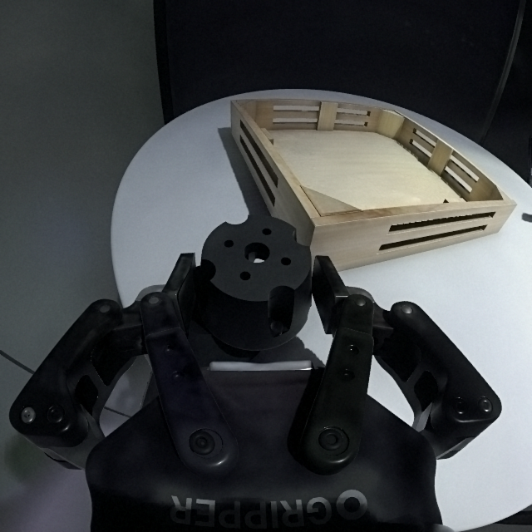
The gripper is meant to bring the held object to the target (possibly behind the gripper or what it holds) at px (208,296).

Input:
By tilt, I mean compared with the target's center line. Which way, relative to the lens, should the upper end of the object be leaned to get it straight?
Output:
Away from the lens
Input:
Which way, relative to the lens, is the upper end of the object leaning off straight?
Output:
Toward the lens
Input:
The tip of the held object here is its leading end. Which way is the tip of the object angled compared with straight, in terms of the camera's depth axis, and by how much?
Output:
Away from the camera, 3°
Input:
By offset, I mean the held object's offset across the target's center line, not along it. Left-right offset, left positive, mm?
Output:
-25 mm
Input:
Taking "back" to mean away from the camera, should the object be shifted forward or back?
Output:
back
